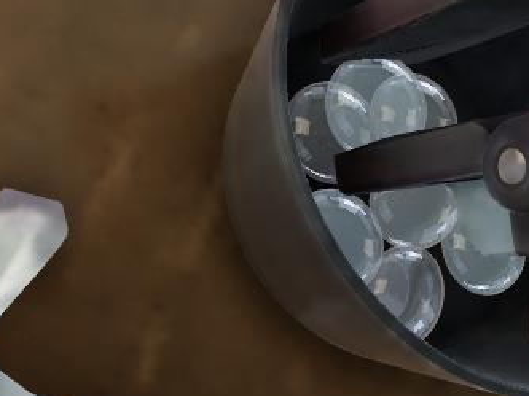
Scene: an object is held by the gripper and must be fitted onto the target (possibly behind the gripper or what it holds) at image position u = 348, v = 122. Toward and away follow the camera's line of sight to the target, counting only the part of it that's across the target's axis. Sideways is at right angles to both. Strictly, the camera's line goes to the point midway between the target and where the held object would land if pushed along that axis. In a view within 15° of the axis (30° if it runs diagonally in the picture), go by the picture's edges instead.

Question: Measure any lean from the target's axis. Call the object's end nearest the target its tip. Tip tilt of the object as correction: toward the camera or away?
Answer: As correction, the tip should be tilted 4° toward the camera.

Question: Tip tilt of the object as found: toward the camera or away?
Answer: As found, the tip is tilted 4° away from the camera.

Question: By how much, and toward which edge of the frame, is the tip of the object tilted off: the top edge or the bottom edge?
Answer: 7° toward the top edge

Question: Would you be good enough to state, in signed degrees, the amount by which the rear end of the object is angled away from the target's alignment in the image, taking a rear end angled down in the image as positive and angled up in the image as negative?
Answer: +7°

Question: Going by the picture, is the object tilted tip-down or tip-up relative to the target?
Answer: tip-up

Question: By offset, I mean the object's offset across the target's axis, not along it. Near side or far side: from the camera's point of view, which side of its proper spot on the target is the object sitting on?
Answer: Far side

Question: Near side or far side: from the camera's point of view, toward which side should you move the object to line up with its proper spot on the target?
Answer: Near side

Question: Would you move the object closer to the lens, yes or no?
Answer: Yes
